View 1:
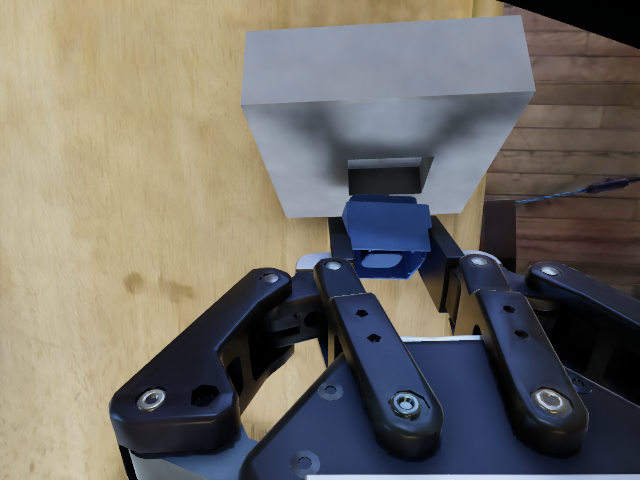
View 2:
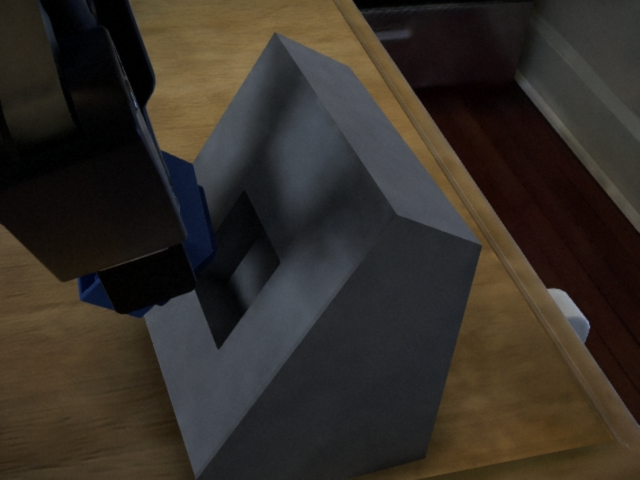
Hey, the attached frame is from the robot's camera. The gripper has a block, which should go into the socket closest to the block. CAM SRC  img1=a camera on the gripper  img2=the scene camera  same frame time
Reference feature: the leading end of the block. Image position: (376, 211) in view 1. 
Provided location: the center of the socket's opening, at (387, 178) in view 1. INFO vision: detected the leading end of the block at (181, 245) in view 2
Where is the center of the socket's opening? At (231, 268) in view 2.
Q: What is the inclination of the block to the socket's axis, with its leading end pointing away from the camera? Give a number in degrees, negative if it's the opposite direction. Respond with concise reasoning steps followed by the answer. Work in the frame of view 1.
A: If it were straight, the block would be seen about 67° from end-on
It's seen about 62° from end-on
Its back end leans 67 - 62 = 5° closer to the camera, so its leading end points farther from the camera
So: 5
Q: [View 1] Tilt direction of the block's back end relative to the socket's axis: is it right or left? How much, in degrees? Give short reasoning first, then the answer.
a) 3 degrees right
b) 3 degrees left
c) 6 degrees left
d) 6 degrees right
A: Leading end at (376, 211)
20 mm back along its center line: (381, 256)
If it were straight, that would be at (379, 258)
The difference has a component of 2.2 px right
At about 2.58 px/mm, that's 2.2 / 2.58 = 0.9 mm
Its back end leans asin(0.9 / 20) = 3° that way, so its leading end points left
So: a
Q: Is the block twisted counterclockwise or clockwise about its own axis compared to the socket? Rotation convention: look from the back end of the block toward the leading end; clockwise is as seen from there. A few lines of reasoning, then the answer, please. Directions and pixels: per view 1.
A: Across its leading end, its midline runs from (345, 210) to (408, 212)
Matched to the socket, that would run from (344, 213) to (409, 209)
So it's rolled about 11° clockwise
So: Clockwise
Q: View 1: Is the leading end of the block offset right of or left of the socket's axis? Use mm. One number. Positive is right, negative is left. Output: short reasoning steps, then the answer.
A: Leading end at (376, 211), socket at (387, 178)
Gap along the axis ≈ 14.7 mm
Pushed straight in, it lands at (375, 179)
Its miss has a component of 12.0 px left
Scale that way ≈ 2.41 px/mm
Offset = 12.0 / 2.41 = 5.0 mm
So: -5.0
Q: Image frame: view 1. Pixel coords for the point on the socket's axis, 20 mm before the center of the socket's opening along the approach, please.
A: (389, 222)
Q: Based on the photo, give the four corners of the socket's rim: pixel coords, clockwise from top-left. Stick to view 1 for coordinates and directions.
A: (347, 159), (434, 156), (421, 193), (348, 195)
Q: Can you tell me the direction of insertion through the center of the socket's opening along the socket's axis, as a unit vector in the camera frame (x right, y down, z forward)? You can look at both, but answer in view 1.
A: [0.00, -0.95, 0.32]
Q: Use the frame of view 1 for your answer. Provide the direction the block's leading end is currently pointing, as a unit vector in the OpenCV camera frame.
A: [-0.02, -0.91, 0.42]
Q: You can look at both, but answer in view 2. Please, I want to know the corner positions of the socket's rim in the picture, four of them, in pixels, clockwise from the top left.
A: (244, 188), (281, 262), (218, 350), (188, 273)
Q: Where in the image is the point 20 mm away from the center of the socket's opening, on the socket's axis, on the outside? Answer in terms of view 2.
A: (169, 251)
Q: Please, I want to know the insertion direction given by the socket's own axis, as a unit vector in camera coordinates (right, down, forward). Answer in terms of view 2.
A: [0.77, 0.24, 0.59]
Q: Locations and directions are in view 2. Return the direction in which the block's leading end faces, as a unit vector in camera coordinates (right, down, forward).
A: [0.70, 0.29, 0.65]
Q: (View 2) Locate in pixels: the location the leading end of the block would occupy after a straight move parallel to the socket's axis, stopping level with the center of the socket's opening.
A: (225, 258)
